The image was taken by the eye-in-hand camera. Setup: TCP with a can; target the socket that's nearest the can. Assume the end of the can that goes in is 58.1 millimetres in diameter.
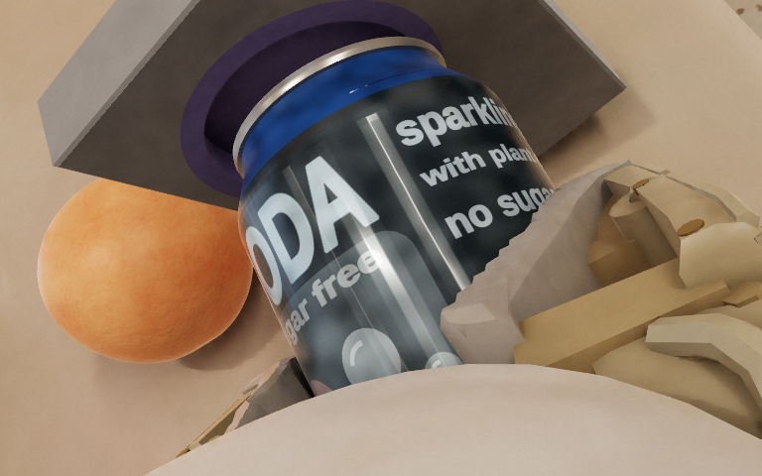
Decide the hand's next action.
Tilt the can's tail end 9 degrees to the near side, pivoting on its leading end. Shift the can 4.6 mm left and 11.1 mm to the far side. Then guide it straight in.
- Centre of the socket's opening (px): (319, 114)
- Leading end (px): (340, 115)
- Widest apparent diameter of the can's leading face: 233 px
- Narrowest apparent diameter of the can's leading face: 110 px
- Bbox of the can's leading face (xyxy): [231, 34, 442, 181]
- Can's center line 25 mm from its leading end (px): (388, 203)
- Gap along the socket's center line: 11.7 mm
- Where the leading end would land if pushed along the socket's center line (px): (323, 80)
